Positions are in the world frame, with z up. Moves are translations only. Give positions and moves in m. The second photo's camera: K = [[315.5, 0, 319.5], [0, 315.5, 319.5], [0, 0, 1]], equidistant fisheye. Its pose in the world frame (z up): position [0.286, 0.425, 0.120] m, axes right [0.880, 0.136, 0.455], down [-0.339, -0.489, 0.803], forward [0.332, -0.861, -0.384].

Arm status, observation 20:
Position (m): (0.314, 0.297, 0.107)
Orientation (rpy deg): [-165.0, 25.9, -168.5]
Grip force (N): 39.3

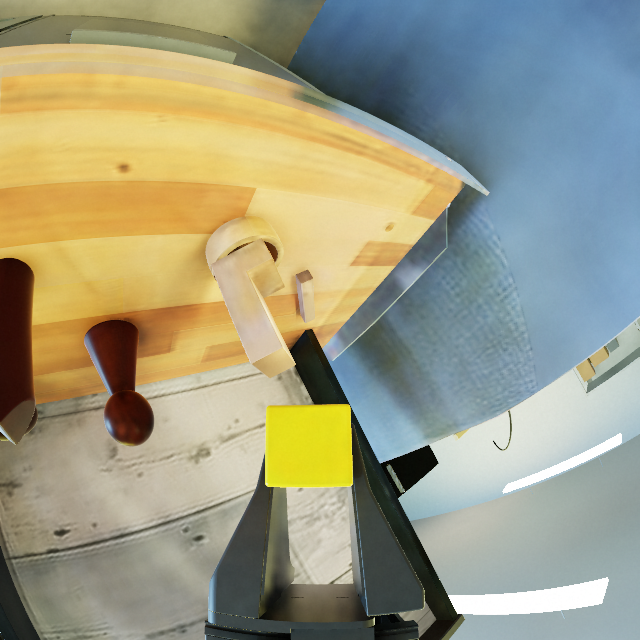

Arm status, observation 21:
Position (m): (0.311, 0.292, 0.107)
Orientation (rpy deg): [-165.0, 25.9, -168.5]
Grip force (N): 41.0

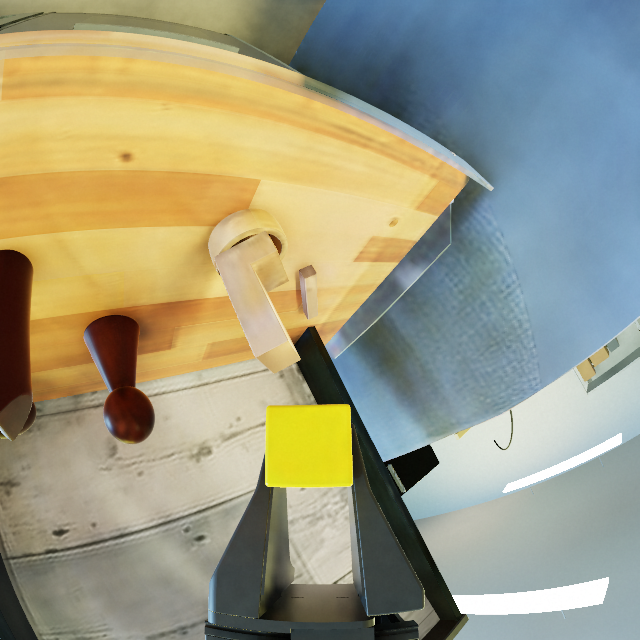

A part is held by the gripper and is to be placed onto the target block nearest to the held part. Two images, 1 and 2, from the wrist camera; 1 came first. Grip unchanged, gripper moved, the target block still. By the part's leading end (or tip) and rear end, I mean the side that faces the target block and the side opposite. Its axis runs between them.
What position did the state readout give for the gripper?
(0.311, 0.292, 0.107)
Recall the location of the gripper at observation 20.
(0.314, 0.297, 0.107)
